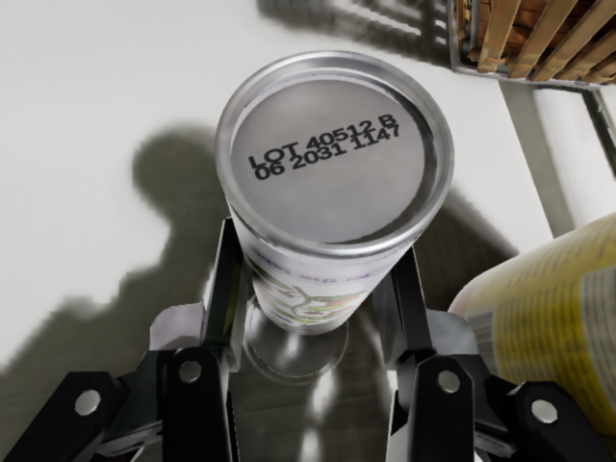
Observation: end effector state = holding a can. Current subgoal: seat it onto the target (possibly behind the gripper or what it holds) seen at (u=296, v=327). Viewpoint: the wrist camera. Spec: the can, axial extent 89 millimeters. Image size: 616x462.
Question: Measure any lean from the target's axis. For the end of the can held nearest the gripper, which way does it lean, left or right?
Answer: left
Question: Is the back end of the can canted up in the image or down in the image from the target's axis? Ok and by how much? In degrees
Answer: 1 deg up
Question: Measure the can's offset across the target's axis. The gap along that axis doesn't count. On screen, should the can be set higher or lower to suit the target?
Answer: lower
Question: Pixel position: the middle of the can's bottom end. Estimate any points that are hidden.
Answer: (308, 280)
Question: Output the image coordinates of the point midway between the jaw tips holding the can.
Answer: (315, 233)
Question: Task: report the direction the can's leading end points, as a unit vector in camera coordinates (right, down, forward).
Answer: [-0.05, 0.37, 0.93]
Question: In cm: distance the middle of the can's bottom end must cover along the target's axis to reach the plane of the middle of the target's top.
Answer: Can't tell exactly when looking along the axis: roughly 0.00 to 1.10 cm. A look from the side would settle it.
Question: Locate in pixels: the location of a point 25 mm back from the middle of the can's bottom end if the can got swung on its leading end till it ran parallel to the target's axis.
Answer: (321, 262)
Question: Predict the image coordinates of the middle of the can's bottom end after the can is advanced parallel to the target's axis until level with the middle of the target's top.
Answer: (307, 282)
